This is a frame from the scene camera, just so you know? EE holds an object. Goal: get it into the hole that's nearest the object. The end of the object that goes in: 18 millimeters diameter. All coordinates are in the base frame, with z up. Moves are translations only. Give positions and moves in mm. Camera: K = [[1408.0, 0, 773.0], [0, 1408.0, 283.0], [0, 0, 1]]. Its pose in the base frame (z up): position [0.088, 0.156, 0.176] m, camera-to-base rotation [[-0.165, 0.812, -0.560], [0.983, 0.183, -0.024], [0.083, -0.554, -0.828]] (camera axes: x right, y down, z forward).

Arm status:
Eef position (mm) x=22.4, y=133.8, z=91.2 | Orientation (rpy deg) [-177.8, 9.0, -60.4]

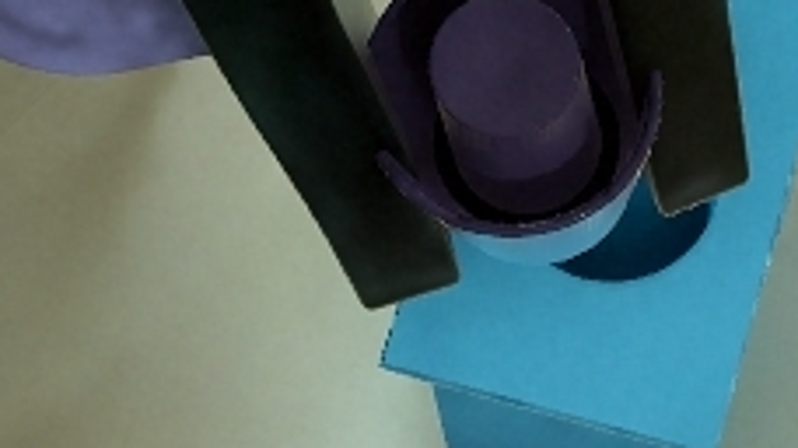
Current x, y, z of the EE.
x=22.4, y=133.8, z=91.2
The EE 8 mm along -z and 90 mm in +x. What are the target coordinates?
x=112.4, y=133.8, z=83.2
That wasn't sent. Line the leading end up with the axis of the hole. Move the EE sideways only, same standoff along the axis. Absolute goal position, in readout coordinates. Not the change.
x=16.8, y=138.5, z=93.4
